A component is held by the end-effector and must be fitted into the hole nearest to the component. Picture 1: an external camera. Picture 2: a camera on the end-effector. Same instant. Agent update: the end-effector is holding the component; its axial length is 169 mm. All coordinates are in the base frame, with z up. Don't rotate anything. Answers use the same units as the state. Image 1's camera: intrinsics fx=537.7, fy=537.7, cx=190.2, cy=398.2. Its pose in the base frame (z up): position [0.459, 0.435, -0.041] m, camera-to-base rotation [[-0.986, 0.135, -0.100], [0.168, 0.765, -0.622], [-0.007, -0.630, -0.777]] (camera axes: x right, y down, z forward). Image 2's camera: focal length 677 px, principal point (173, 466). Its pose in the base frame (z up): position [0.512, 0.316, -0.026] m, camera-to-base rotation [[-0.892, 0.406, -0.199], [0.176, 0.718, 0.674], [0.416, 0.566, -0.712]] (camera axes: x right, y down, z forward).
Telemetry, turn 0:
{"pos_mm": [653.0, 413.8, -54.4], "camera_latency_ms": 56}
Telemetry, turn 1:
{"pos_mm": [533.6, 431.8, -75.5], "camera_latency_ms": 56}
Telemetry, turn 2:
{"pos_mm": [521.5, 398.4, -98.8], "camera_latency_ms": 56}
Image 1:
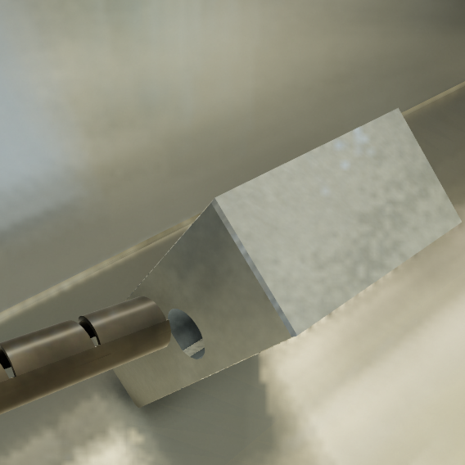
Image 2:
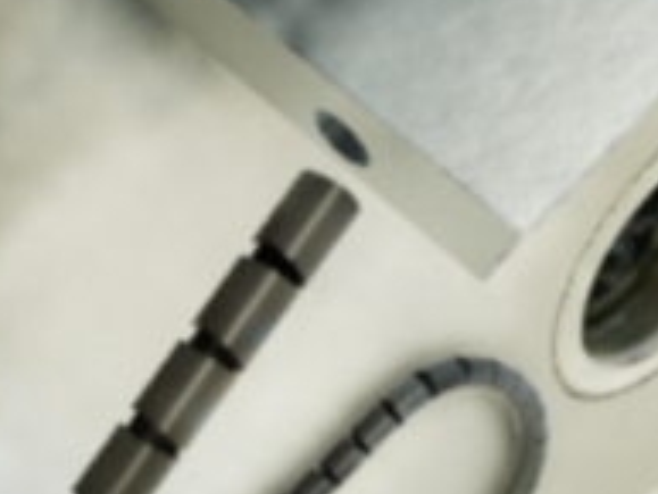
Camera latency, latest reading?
56 ms
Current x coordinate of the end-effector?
521.5
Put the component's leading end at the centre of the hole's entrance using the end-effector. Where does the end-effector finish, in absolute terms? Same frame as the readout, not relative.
[514.9, 395.1, -106.4]
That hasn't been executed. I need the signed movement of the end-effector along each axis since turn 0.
[-131.5, -15.4, -44.4]
